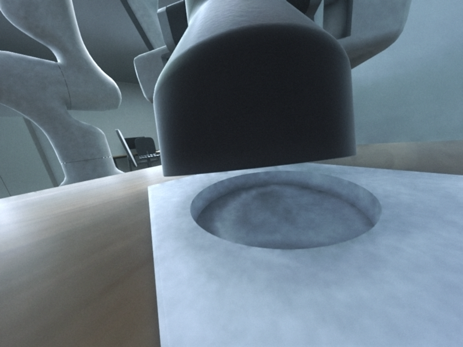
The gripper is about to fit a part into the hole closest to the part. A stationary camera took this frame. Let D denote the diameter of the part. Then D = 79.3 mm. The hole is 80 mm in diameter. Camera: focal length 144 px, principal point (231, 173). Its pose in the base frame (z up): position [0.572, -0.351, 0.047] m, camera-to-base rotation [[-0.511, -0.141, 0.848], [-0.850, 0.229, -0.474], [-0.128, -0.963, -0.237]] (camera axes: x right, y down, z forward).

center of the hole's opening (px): (269, 190)
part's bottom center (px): (251, 166)
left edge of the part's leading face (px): (178, 174)
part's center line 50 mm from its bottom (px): (240, 62)
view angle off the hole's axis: 68°
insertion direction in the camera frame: [0.13, 0.96, 0.24]
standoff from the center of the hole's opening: 13.7 mm
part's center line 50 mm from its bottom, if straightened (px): (239, 48)
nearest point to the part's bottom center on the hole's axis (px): (267, 164)
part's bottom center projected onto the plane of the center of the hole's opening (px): (253, 191)
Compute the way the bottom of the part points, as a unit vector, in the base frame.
[-0.15, 0.11, -0.98]
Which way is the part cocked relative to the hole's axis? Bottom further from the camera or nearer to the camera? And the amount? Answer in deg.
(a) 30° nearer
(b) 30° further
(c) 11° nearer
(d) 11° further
c
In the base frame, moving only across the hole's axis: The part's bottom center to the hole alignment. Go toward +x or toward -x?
-x
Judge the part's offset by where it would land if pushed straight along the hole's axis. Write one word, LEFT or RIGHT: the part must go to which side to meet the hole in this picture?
RIGHT
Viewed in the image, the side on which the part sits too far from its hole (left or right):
Left
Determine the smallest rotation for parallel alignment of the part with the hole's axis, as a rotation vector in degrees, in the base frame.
[-6, -9, 0]
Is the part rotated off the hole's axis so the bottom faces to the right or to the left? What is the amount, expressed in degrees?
right, 1°
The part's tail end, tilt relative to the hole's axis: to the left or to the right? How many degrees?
left, 1°
